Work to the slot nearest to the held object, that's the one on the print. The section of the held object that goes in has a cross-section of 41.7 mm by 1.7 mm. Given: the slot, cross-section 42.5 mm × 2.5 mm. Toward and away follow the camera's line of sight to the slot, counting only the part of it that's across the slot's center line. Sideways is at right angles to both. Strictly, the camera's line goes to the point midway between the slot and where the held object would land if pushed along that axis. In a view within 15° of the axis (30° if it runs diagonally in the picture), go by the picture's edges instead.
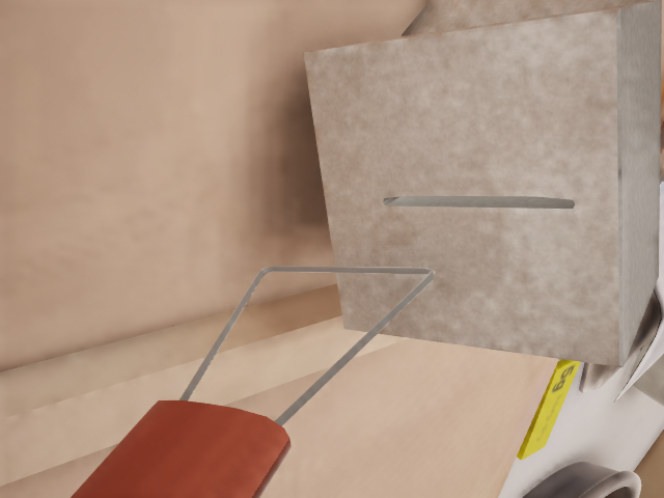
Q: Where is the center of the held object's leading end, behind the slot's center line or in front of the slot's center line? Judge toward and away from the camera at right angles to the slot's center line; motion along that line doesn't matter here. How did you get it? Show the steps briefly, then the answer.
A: Leading end at (345, 267), slot at (470, 201)
Gap along the axis ≈ 18.1 mm
Pushed straight in, it lands at (385, 240)
Its miss has a component of 92.1 px away from the viewer
Scale that way ≈ 3.89 px/mm
Offset = 92.1 / 3.89 = 23.7 mm
So: behind

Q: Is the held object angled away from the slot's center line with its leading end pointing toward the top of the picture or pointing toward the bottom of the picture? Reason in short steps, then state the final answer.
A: Leading end at (345, 267)
50 mm back along its center line: (216, 437)
If it were straight, that would be at (178, 381)
The difference has a component of 68.0 px toward the bottom of the picture
At about 6.49 px/mm, that's 68.0 / 6.49 = 10.5 mm
Its back end leans asin(10.5 / 50) = 12° that way, so its leading end points toward the top of the picture
So: up

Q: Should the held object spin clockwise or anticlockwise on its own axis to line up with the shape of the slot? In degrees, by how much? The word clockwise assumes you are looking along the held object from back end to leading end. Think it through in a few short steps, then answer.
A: Across its leading end, its midline runs from (267, 267) to (435, 268)
Matched to the slot, that would run from (267, 265) to (435, 270)
So it's rolled about 1° anticlockwise
So: 1 deg clockwise
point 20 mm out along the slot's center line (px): (432, 230)
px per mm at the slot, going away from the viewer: 4.3
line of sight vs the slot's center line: 26 deg
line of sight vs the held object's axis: 42 deg
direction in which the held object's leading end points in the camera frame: [0.42, -0.51, 0.75]
